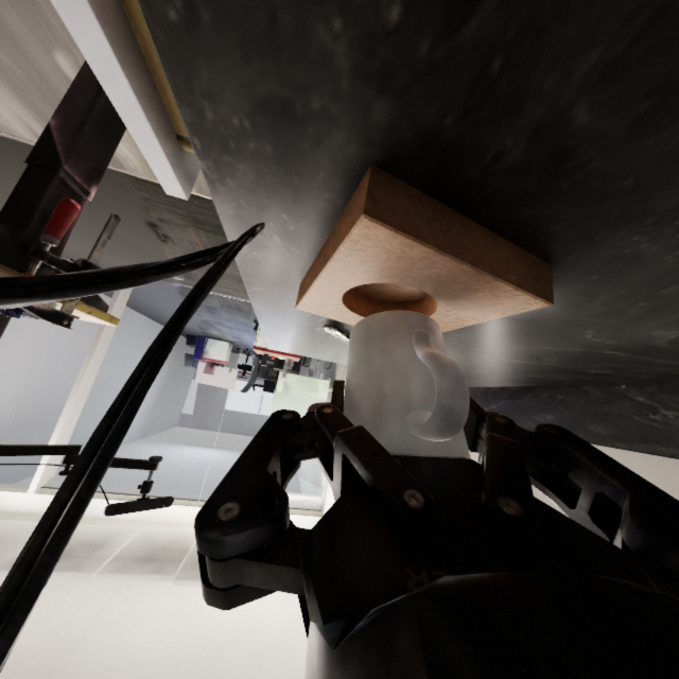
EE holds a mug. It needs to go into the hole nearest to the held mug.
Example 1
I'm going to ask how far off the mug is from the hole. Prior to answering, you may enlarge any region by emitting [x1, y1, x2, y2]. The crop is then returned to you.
[300, 250, 540, 490]
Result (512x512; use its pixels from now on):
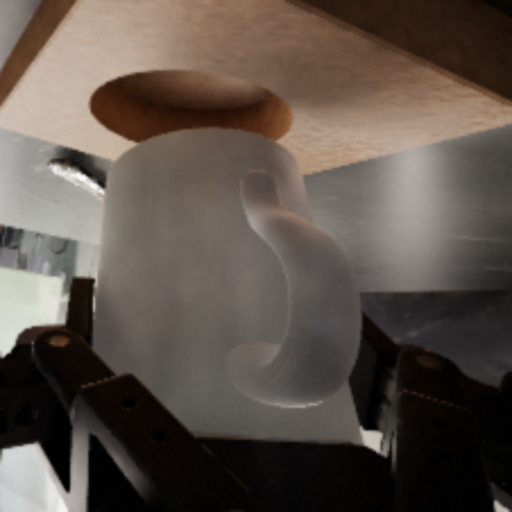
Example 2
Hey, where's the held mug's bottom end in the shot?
[199, 179]
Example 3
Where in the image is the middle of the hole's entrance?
[186, 118]
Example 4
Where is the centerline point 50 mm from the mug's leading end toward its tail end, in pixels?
[207, 325]
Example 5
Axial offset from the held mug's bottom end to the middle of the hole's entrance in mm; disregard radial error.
22 mm
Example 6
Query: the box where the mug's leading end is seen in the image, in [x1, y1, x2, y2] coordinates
[107, 124, 298, 219]
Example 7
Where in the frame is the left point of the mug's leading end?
[107, 180]
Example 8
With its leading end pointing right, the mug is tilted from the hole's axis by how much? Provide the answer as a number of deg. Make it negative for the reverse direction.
-8.0
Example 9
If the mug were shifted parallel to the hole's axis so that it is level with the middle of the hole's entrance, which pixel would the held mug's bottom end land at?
[206, 120]
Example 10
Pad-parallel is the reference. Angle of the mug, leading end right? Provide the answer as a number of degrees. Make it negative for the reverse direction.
0.3
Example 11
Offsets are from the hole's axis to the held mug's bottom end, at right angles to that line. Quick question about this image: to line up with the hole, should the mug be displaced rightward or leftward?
It should be displaced leftward.
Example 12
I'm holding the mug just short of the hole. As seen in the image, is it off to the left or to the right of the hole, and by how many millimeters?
To the right, 7 mm
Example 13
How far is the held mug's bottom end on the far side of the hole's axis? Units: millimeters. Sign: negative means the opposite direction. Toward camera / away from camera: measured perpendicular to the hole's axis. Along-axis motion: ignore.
0
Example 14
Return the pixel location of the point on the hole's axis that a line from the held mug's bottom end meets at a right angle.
[179, 177]
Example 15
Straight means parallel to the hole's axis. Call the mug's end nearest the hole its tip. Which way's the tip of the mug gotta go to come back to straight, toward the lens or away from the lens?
Toward
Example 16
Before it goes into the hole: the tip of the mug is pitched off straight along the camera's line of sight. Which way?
Away from the lens
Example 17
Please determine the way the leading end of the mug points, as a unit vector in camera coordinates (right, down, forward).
[0.06, -0.87, 0.48]
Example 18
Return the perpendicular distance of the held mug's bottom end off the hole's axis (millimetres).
7 mm
